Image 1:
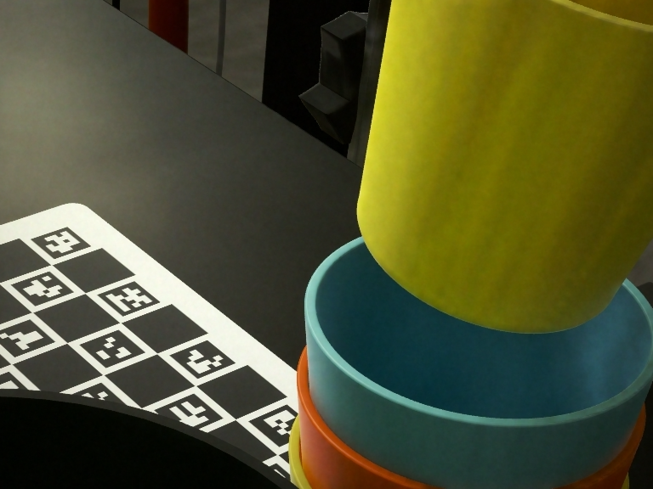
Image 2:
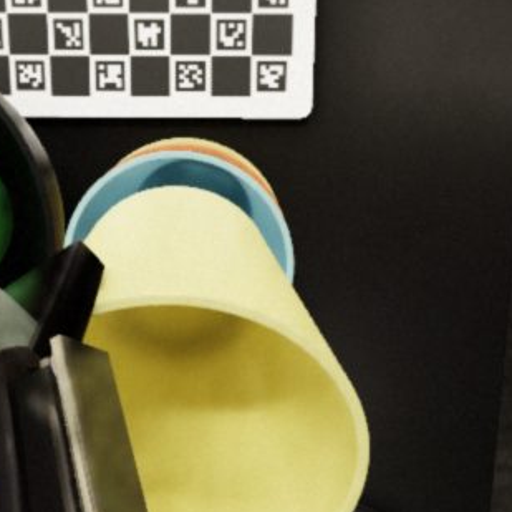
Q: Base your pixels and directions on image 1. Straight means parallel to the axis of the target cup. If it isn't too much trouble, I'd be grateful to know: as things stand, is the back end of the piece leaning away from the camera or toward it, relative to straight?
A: Toward

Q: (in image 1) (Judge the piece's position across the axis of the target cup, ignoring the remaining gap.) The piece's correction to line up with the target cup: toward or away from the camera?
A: Toward

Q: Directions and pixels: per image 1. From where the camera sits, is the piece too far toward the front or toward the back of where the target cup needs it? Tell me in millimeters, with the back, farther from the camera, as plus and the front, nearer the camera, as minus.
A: +3 mm

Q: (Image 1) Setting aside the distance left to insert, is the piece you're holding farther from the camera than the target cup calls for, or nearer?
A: Farther

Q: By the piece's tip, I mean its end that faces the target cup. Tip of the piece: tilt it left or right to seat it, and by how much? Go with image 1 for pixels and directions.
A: Right by 10°

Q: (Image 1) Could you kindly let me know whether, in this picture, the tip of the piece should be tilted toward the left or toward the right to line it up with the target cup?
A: The tip should be tilted toward the right.

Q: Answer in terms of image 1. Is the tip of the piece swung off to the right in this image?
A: No.

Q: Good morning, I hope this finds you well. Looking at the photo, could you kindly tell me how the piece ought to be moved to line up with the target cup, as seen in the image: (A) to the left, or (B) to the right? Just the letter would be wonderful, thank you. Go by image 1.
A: B

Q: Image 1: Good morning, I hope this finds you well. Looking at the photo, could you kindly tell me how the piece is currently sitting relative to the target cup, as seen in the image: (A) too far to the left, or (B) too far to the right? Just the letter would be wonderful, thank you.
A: A

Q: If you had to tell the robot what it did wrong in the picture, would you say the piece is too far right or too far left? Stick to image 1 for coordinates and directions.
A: I'd say it's too far left.
